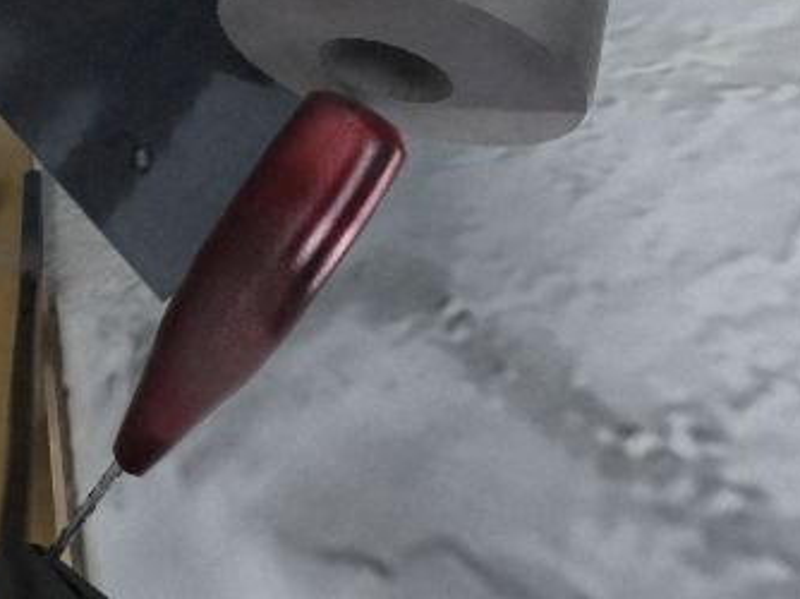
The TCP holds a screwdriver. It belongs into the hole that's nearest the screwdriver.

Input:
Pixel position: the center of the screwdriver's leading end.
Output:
(368, 108)
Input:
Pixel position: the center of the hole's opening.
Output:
(383, 72)
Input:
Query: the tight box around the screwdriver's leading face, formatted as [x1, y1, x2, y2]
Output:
[327, 79, 412, 139]
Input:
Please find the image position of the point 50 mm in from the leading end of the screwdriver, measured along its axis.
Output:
(162, 407)
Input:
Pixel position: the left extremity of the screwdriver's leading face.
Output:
(327, 80)
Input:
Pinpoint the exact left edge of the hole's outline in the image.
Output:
(317, 52)
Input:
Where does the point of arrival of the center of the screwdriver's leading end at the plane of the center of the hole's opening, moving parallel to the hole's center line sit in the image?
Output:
(378, 78)
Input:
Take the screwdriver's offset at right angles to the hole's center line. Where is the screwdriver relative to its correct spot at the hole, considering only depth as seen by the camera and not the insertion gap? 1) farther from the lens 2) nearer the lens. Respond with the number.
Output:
1
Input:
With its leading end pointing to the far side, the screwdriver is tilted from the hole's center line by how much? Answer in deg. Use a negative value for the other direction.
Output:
-16
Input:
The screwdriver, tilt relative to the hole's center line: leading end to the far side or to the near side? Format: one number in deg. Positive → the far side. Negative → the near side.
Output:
-16
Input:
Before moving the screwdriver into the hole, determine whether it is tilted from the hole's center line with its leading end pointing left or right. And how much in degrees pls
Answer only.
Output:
right, 17 degrees
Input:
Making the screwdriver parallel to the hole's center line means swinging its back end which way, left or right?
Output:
right
